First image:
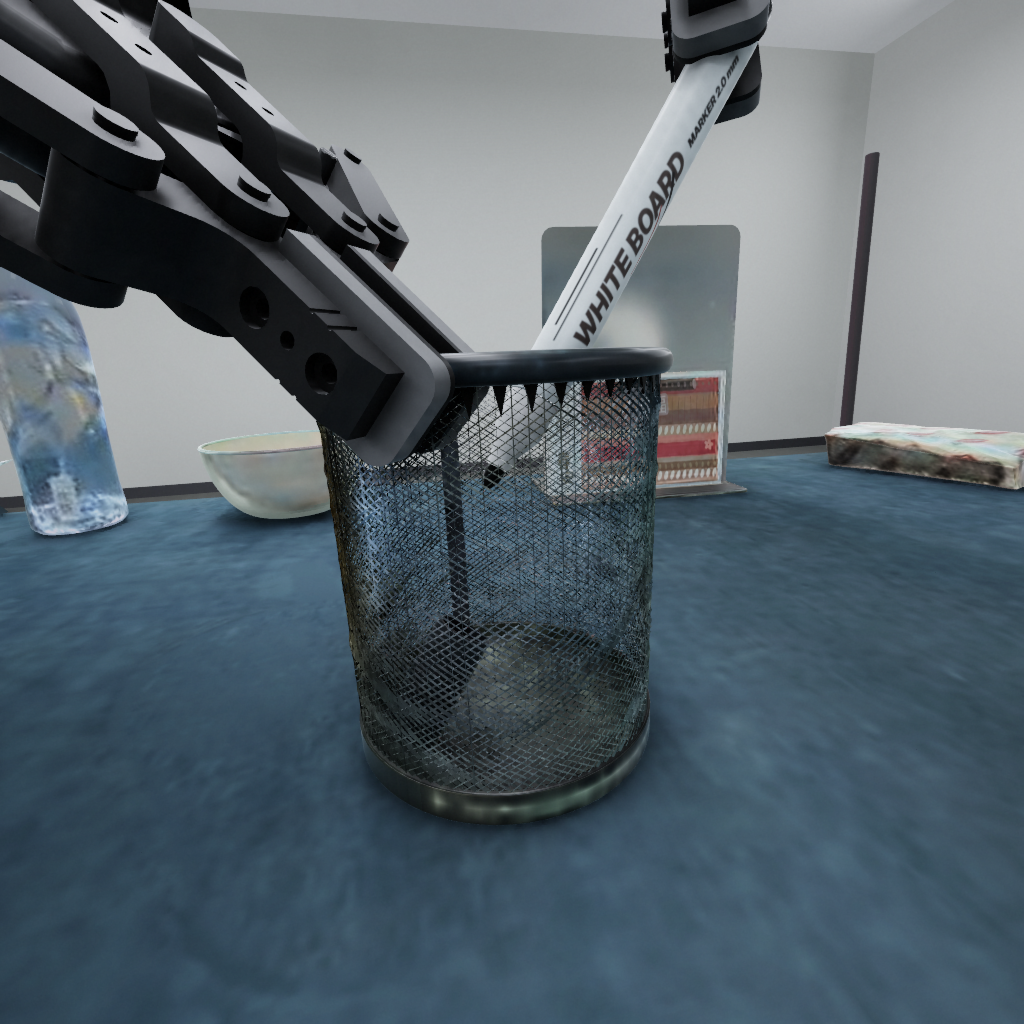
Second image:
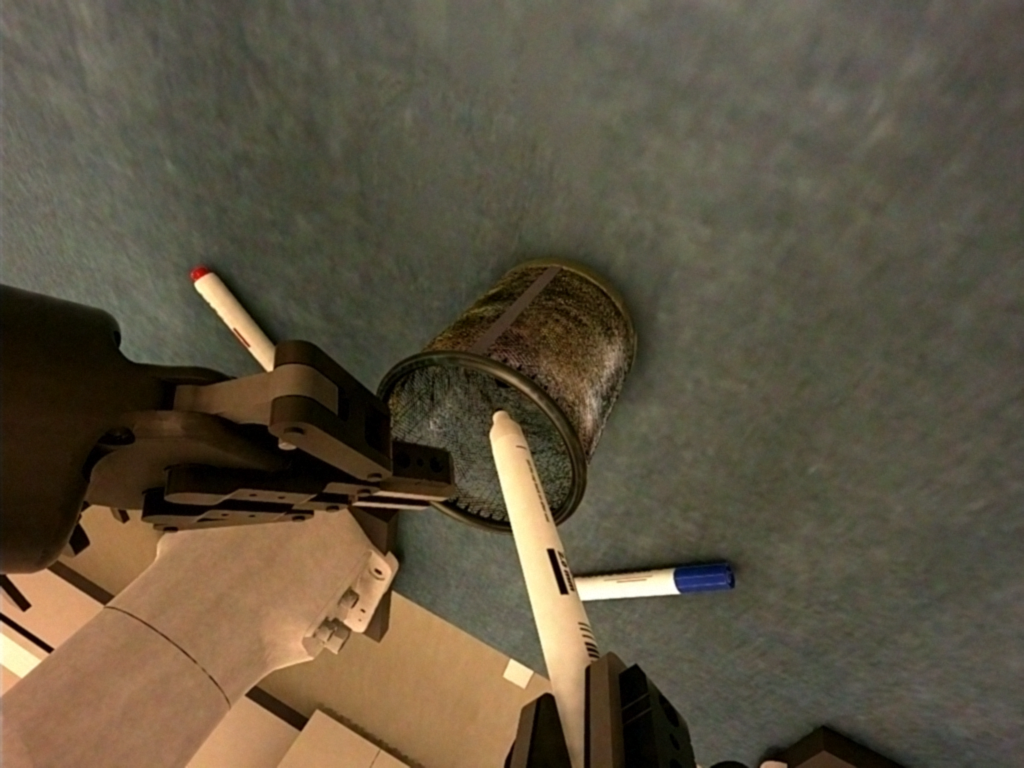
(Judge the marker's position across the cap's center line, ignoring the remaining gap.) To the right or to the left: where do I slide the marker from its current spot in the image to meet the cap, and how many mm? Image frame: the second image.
To the right, 8.2 mm
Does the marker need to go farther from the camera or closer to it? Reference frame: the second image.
Farther from the camera, by 9.6 mm.
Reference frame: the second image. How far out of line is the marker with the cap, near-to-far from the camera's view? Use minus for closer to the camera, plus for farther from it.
-9.6 mm
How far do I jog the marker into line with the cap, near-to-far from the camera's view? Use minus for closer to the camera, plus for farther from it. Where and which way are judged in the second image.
+9.6 mm
